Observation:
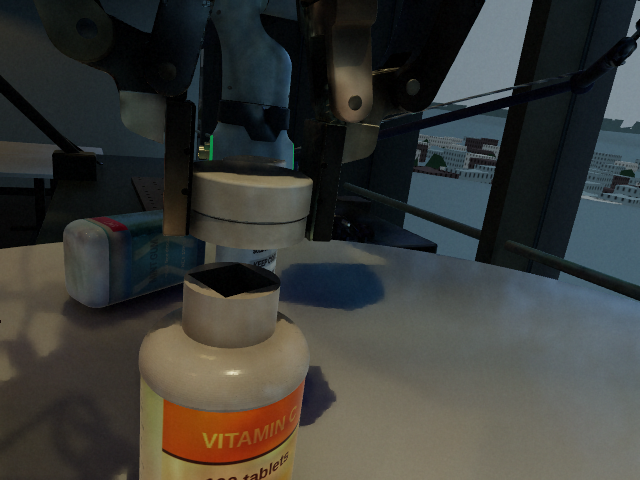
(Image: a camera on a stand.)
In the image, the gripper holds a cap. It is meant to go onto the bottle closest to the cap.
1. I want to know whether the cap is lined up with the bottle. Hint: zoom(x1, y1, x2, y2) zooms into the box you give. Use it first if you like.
zoom(180, 150, 370, 340)
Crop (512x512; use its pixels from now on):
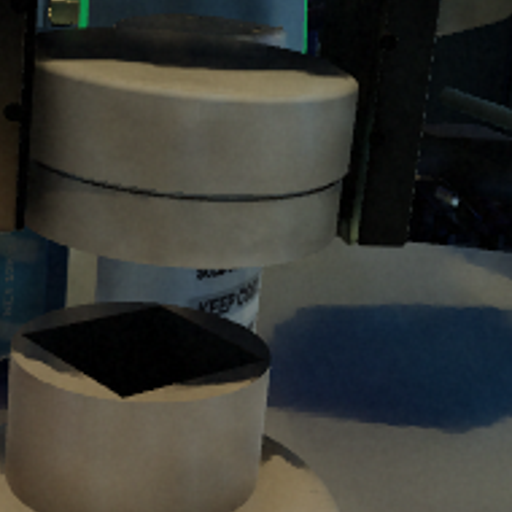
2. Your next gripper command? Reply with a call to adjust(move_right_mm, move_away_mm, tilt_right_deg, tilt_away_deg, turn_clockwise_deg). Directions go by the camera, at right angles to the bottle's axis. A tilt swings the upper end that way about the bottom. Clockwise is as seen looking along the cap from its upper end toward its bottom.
adjust(-2.9, -3.6, 0, 1, 0)
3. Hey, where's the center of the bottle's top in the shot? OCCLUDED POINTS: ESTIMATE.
[143, 347]
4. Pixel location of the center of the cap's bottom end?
[178, 213]
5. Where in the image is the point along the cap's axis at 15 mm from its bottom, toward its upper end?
[189, 91]
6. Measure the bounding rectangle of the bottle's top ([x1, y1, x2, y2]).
[9, 301, 270, 402]
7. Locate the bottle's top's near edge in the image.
[137, 402]
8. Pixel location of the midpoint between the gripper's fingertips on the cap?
[177, 223]
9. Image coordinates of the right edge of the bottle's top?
[272, 354]
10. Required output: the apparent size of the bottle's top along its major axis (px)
262 px
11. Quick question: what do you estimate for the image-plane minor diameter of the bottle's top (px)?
100 px
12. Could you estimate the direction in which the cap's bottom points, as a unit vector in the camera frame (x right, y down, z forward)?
[-0.13, 0.94, 0.30]
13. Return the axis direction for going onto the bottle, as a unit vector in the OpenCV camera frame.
[-0.13, 0.95, 0.29]
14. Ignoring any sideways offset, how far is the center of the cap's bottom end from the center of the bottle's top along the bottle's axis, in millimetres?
16.2 mm
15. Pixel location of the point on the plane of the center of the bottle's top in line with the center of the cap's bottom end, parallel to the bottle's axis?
[168, 337]
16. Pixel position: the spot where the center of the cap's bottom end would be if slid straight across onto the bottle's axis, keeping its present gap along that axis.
[153, 219]
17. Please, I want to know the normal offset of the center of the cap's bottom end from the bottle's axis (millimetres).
4.6 mm
